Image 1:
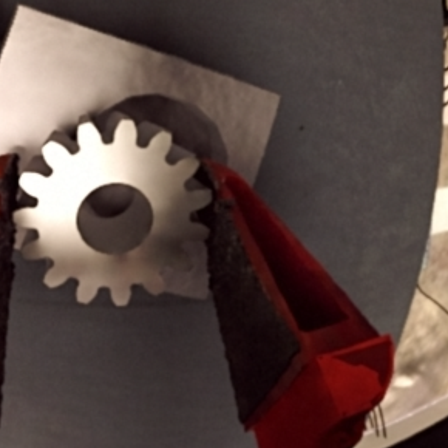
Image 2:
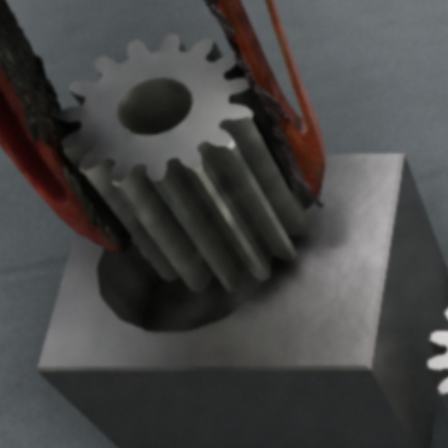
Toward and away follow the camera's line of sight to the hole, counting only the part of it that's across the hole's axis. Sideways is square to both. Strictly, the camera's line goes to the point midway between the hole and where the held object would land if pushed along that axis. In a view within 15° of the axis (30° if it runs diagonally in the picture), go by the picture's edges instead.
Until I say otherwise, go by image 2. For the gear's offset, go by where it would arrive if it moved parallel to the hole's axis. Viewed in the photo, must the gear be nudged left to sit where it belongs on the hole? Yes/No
Yes
